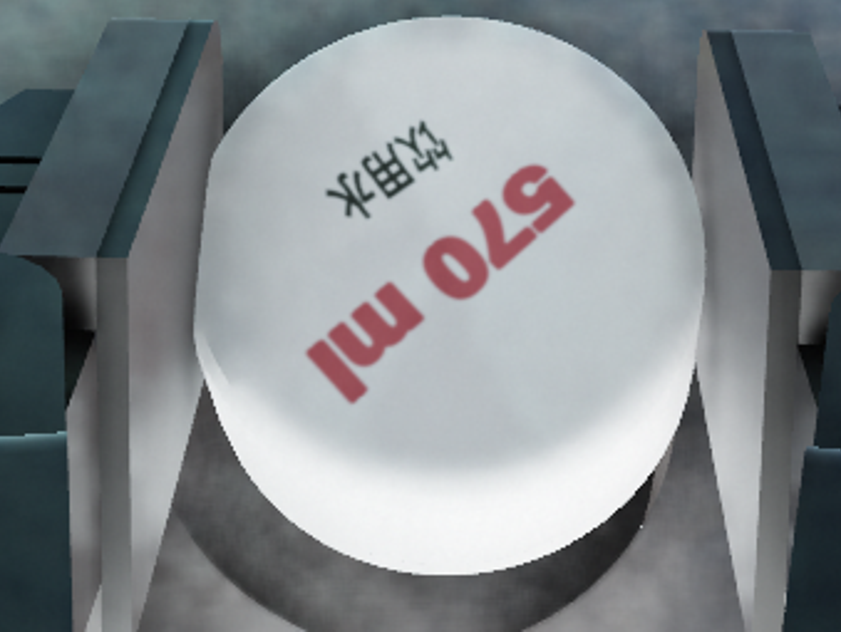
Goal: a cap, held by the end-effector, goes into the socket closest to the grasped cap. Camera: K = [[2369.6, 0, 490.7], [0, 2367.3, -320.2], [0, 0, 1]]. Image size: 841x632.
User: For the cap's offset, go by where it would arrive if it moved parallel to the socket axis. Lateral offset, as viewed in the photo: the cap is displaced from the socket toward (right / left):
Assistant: Right
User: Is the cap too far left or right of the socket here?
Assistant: right
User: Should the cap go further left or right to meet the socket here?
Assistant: left
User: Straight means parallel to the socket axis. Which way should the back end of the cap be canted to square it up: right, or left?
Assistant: It should be canted right.
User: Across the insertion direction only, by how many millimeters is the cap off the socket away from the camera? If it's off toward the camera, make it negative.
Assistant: +1.2 mm
